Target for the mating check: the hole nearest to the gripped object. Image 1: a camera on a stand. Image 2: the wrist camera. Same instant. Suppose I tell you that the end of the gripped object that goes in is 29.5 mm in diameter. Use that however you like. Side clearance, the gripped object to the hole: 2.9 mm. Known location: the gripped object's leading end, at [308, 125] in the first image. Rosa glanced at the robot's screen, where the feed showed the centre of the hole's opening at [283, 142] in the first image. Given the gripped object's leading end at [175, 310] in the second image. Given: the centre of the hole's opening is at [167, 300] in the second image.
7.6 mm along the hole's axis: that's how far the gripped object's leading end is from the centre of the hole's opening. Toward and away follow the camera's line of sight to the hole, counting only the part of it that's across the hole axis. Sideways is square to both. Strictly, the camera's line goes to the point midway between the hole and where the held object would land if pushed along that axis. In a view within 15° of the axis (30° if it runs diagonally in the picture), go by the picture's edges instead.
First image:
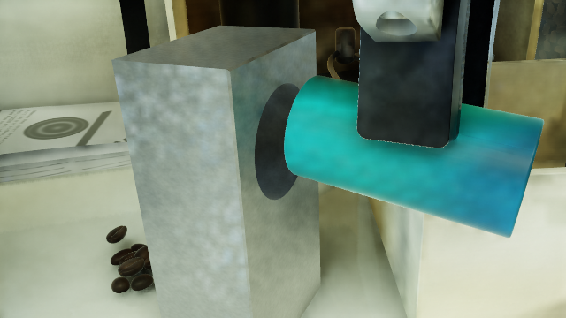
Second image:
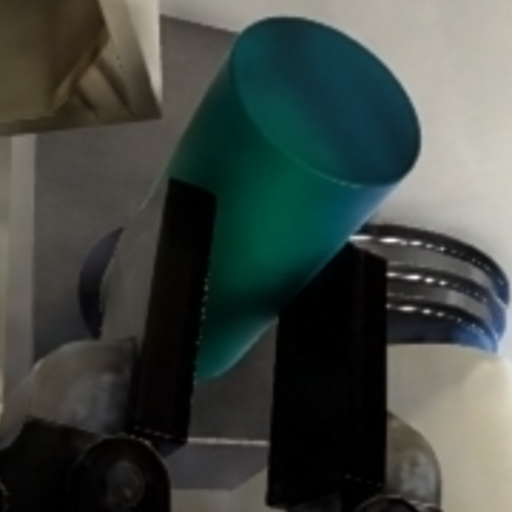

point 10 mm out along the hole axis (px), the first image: [314, 146]
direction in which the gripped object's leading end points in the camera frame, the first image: [-0.87, -0.25, 0.42]
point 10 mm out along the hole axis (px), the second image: [183, 277]
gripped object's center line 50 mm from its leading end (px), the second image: [299, 137]
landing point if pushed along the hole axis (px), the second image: [163, 327]
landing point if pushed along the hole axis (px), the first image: [284, 122]
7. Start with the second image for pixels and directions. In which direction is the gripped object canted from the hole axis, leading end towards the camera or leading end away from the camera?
towards
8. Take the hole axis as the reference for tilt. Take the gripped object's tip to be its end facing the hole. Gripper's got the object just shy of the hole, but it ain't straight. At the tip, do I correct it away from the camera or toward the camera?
Away
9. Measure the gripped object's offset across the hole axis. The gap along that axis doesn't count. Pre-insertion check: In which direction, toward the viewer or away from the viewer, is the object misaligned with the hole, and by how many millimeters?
Toward the viewer, 5.4 mm
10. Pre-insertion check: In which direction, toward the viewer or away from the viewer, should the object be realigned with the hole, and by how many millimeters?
Away from the viewer, 5.4 mm
